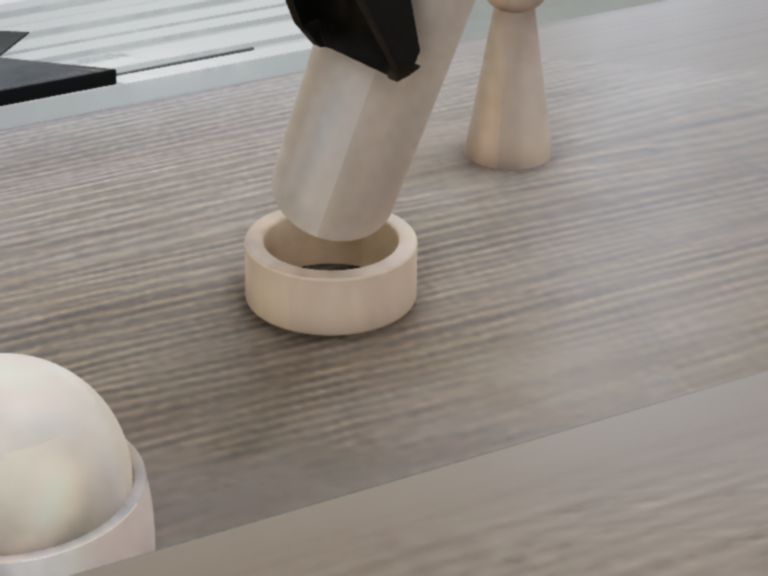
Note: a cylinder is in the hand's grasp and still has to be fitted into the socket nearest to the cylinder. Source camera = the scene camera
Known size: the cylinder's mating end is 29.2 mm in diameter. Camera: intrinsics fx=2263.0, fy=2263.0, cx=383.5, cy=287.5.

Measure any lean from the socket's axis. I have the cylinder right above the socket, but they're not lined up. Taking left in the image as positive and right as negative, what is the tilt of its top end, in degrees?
-12°

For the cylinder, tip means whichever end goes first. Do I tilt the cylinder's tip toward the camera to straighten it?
Yes.

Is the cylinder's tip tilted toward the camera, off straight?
No.
